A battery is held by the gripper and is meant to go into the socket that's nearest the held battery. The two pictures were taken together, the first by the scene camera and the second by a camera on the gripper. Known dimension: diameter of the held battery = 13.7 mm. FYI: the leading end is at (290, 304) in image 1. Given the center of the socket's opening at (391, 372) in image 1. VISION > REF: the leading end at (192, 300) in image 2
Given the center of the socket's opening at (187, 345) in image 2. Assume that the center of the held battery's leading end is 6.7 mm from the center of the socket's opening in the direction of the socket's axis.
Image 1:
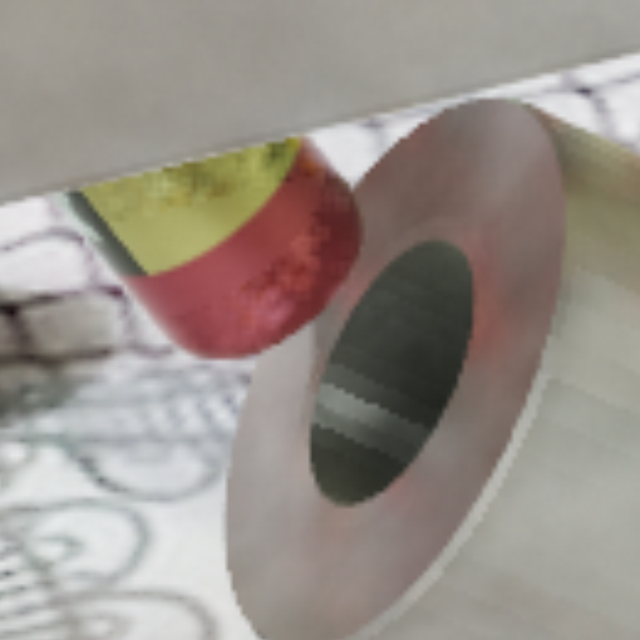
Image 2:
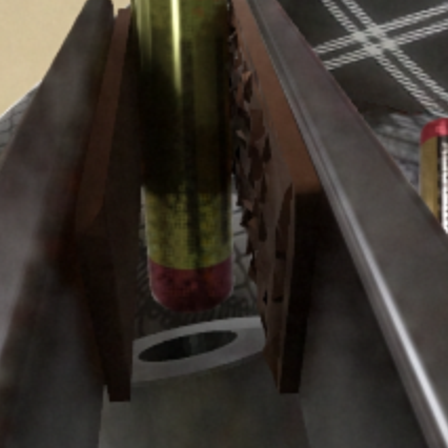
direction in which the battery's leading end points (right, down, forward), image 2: [0.04, 0.97, 0.25]
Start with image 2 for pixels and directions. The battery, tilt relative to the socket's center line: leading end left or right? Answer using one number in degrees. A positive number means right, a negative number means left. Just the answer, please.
-8
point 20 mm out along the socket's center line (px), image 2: (163, 222)
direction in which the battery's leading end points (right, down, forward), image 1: [0.55, 0.71, 0.44]
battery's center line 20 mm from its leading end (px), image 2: (187, 184)
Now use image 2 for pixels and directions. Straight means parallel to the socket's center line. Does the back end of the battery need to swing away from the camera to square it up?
Yes
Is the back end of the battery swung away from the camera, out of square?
No
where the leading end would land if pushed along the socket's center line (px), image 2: (201, 342)
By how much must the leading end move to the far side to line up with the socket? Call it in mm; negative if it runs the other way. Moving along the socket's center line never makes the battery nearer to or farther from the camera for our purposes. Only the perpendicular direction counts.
+0.2
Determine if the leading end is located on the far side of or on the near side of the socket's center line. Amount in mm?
near side, 0.2 mm
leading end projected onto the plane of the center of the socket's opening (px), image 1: (386, 347)
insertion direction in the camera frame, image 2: [0.20, 0.97, -0.15]
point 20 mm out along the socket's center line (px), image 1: (101, 243)
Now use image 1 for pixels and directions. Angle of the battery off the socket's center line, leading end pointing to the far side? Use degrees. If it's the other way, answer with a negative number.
+4
